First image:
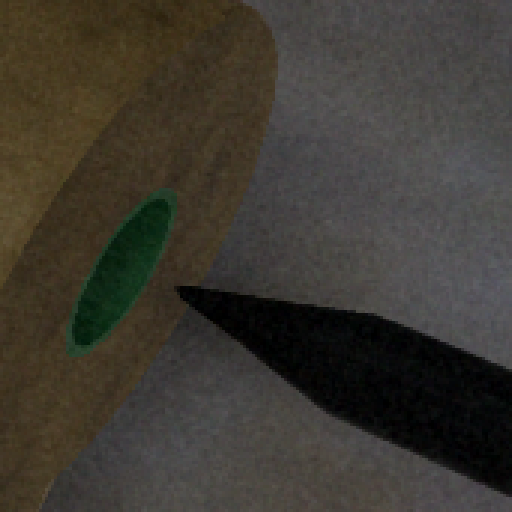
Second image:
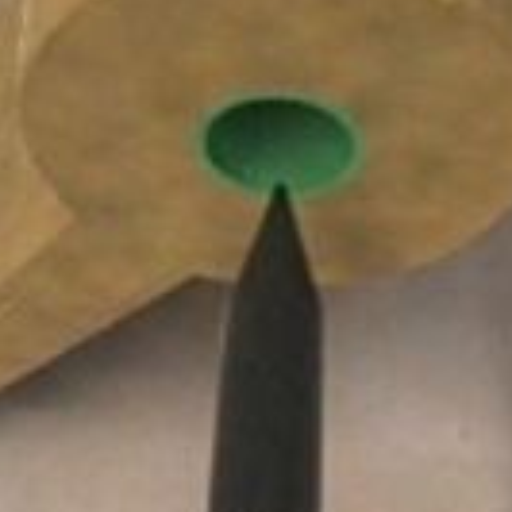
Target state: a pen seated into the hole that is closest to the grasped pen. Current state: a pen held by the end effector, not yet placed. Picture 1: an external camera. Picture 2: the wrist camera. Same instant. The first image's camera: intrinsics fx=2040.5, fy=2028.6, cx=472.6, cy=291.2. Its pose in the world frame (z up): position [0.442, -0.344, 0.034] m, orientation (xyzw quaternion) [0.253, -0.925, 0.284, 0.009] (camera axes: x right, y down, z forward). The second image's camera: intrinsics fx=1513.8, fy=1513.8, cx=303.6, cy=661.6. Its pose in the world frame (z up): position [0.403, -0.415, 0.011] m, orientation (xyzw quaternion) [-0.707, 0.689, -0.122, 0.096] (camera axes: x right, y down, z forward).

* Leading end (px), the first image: (174, 287)
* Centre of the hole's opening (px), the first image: (122, 273)
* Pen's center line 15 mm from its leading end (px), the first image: (341, 360)
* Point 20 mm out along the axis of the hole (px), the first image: (341, 399)
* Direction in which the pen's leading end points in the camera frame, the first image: [-0.88, -0.36, 0.31]
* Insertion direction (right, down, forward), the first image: [-0.86, -0.49, 0.14]
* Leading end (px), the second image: (281, 181)
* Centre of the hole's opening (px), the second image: (278, 147)
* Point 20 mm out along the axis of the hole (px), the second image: (268, 348)
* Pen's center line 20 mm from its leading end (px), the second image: (272, 357)
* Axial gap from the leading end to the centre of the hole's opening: 4.6 mm
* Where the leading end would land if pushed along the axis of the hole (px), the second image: (283, 136)
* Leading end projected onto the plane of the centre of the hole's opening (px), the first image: (125, 259)
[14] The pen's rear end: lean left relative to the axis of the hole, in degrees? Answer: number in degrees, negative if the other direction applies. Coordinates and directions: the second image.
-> 0
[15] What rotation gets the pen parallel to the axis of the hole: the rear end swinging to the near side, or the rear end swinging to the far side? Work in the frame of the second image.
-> Far side
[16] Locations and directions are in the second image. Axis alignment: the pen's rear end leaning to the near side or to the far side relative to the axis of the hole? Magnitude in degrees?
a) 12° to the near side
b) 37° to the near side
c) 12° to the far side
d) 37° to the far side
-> a
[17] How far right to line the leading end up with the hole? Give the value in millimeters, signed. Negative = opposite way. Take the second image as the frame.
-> -0.4
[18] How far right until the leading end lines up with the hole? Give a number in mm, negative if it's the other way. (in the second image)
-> -0.4
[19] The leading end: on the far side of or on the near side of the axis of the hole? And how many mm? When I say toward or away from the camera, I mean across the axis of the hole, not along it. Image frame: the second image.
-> 1.5 mm to the near side
